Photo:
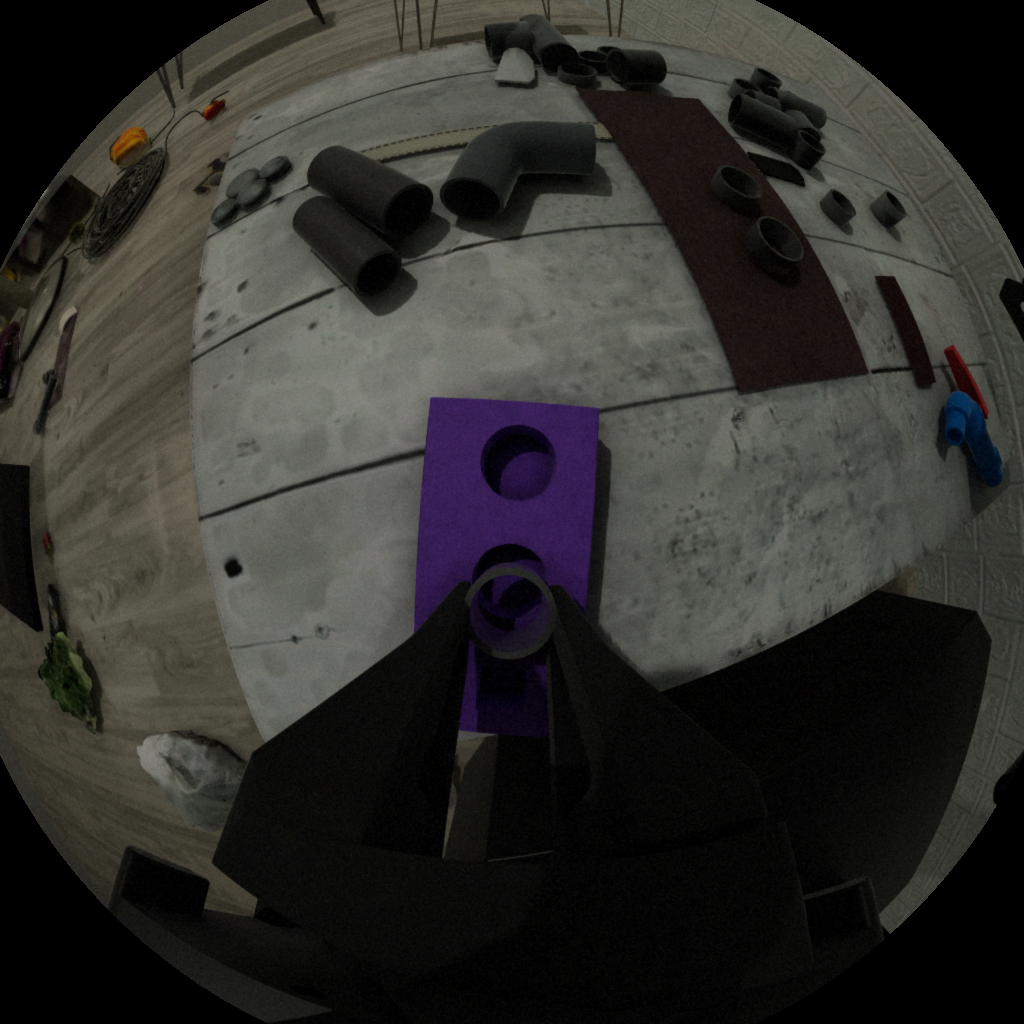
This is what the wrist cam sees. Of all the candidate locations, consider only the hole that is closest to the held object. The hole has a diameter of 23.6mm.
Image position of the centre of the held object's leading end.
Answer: (509, 599)
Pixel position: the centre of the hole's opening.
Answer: (509, 581)
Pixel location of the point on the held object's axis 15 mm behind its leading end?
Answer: (509, 608)
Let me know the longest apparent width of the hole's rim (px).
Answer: 76
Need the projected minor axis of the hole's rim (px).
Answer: 74
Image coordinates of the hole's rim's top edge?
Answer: (509, 543)
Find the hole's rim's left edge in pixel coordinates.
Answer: (471, 581)
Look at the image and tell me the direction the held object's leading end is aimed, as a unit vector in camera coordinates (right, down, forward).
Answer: [0.00, 0.08, 1.00]
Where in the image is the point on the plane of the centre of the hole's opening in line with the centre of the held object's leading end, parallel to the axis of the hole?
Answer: (510, 597)
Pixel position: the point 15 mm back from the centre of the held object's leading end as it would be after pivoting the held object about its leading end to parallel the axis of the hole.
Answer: (508, 611)
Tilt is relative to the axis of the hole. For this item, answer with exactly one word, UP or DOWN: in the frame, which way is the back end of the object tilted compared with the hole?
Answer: UP
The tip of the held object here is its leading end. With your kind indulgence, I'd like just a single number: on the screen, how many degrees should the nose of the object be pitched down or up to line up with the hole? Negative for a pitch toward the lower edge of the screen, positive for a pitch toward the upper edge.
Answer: +4°
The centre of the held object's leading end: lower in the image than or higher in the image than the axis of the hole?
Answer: Lower
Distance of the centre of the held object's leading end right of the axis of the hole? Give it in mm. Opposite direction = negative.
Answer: 0.1
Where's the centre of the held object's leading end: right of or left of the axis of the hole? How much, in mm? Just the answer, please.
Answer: 0.1 mm right
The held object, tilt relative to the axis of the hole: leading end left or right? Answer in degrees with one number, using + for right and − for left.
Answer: -1
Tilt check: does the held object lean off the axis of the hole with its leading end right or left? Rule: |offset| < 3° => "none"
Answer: none
